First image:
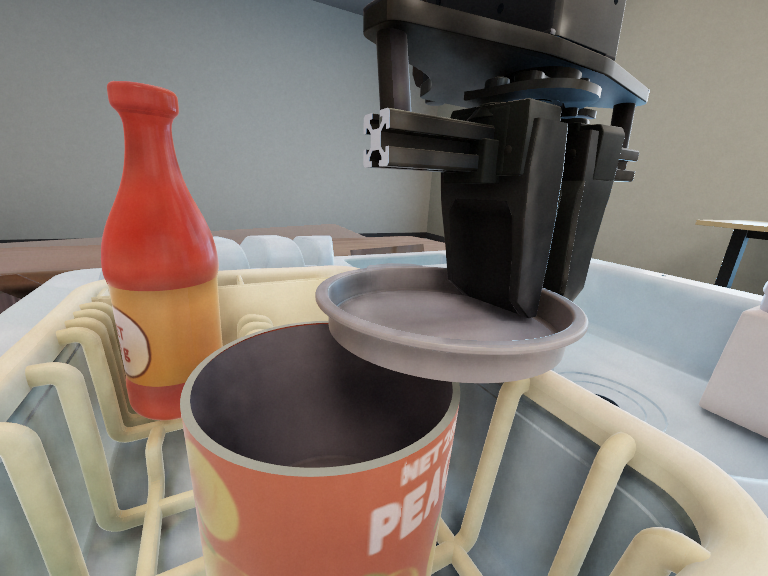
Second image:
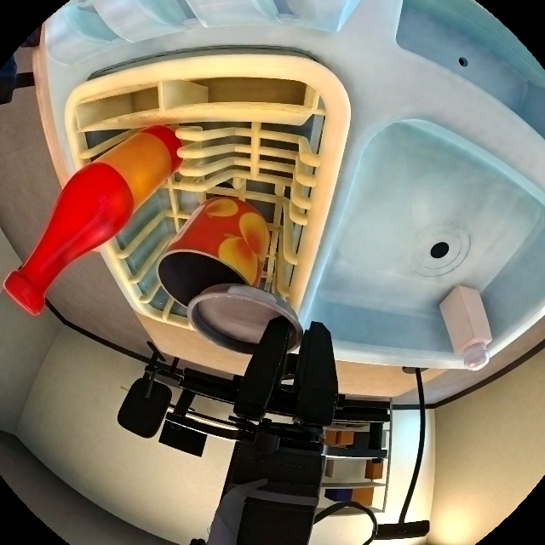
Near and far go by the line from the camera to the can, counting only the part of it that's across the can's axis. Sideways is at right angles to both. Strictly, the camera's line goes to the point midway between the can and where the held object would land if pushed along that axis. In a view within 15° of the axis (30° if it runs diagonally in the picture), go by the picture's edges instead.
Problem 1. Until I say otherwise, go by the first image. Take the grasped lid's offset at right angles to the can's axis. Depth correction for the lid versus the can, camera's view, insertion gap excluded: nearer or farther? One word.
nearer

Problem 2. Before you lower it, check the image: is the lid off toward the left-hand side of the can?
No

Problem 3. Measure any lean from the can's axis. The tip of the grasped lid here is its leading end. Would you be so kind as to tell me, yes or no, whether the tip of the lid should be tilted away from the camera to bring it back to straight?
Yes

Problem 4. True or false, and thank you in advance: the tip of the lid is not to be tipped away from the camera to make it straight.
False

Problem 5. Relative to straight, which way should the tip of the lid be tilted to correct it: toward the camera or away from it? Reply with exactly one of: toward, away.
away
